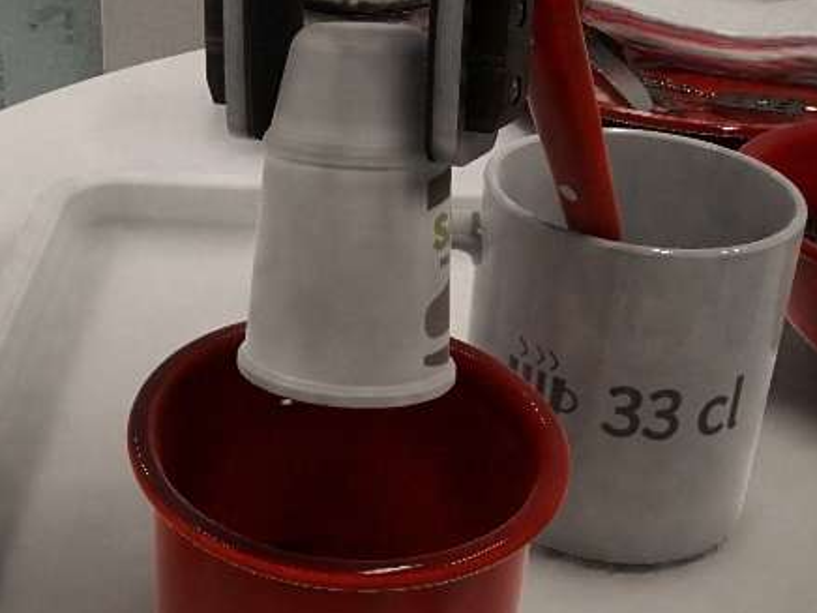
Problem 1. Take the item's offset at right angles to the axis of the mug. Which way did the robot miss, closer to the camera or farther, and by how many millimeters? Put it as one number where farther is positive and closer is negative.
+5 mm
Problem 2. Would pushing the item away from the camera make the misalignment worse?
Yes
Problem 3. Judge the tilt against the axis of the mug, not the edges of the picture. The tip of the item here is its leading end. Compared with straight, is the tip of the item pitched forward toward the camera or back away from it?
The tip is pitched forward toward the camera.
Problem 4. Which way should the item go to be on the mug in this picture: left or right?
right
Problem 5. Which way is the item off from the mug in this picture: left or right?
left
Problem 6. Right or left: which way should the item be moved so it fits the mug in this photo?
right
